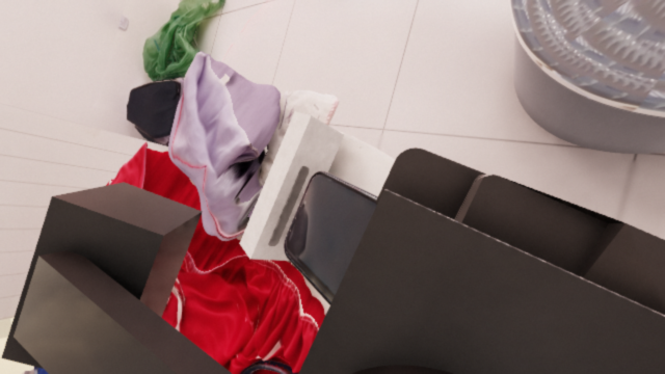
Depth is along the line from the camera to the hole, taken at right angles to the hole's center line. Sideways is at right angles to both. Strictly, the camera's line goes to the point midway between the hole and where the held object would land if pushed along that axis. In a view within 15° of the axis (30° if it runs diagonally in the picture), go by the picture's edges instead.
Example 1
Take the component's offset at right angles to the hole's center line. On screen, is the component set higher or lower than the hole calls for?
higher
